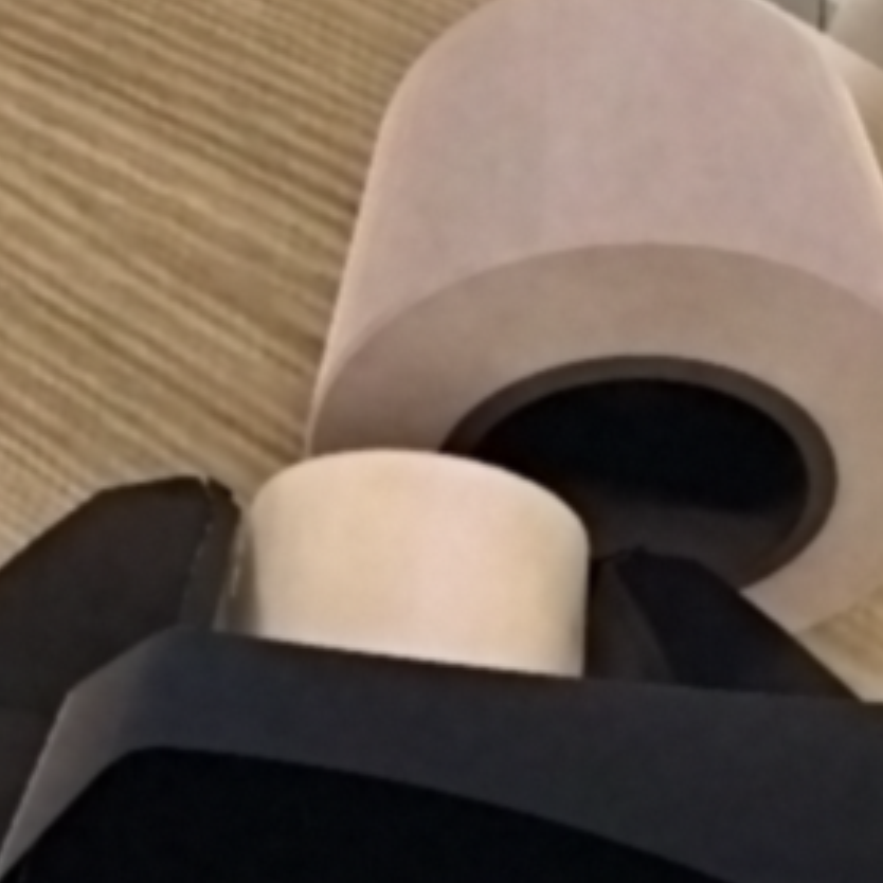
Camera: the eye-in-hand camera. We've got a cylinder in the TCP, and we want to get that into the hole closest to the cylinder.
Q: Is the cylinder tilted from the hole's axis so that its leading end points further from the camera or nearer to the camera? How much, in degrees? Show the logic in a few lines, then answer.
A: If it were straight, the cylinder would be seen about 55° from end-on
It's seen about 64° from end-on
Its tail end leans 64 - 55 = 9° further from the camera, so its leading end points nearer to the camera
Final answer: 9 degrees nearer
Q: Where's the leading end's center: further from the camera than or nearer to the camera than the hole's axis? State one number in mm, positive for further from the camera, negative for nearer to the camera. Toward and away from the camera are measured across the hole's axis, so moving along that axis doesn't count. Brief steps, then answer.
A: Leading end at [419, 534], hole at [634, 501]
Gap along the axis ≈ 3.2 mm
Pushed straight in, it lands at [423, 504]
Its miss has a component of 15.5 px further from the camera
Scale that way ≈ 7.07 px/mm
Offset = 15.5 / 7.07 = 2.2 mm
Final answer: 2.2
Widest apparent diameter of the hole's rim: 349 px
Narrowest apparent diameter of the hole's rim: 217 px
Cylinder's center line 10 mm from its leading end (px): [405, 643]
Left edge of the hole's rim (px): [459, 491]
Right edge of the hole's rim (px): [804, 510]
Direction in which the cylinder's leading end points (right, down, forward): [0.13, -0.84, 0.53]
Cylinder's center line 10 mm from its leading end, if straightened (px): [404, 634]
